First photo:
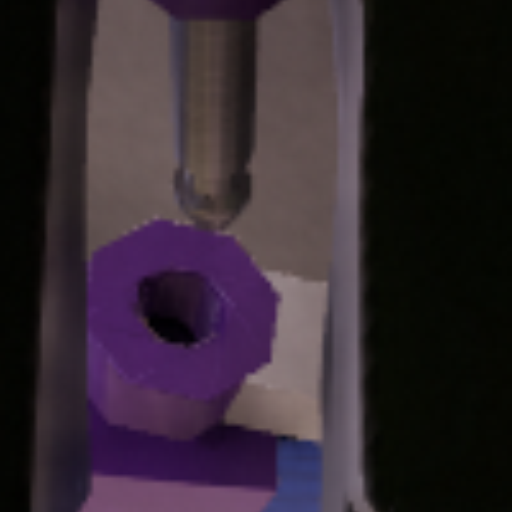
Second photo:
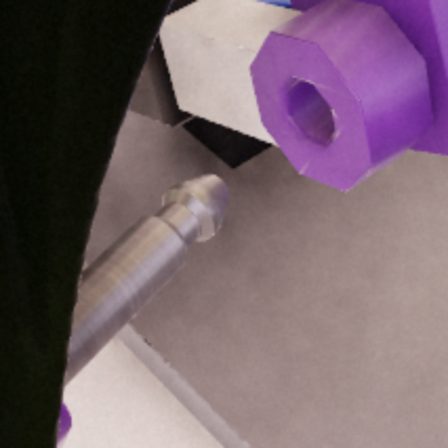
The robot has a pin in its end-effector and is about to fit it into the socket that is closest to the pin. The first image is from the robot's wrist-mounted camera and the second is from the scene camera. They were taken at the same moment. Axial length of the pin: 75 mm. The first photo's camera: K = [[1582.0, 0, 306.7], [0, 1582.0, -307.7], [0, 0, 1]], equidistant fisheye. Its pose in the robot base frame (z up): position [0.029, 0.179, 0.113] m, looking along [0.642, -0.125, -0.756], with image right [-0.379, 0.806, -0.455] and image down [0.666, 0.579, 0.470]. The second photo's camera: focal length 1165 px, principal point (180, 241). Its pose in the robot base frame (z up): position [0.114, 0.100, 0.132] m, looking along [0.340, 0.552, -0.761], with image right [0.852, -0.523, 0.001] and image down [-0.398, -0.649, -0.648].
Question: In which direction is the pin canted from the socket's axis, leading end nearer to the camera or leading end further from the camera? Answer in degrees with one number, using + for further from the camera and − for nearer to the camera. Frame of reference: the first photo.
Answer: -1

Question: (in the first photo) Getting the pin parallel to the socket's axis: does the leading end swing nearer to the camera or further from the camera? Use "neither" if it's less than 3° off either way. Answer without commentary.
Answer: neither

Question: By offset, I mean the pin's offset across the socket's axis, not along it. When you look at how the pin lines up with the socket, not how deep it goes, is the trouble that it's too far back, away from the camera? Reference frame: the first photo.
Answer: Yes

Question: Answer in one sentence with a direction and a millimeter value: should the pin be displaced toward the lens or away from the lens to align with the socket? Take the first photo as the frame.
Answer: It should be displaced 1.6 mm toward the lens.
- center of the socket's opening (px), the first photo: (182, 308)
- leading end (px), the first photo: (212, 218)
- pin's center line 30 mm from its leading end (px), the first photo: (214, 20)
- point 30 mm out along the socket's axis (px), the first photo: (244, 165)
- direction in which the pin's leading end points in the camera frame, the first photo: [-0.05, 0.83, 0.56]
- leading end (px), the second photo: (217, 186)
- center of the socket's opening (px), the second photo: (307, 112)
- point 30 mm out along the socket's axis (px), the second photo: (131, 225)
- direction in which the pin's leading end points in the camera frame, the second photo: [0.60, -0.60, 0.53]
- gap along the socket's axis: 0.0170 m
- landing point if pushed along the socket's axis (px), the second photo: (312, 124)
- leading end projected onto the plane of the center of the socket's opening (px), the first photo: (180, 294)
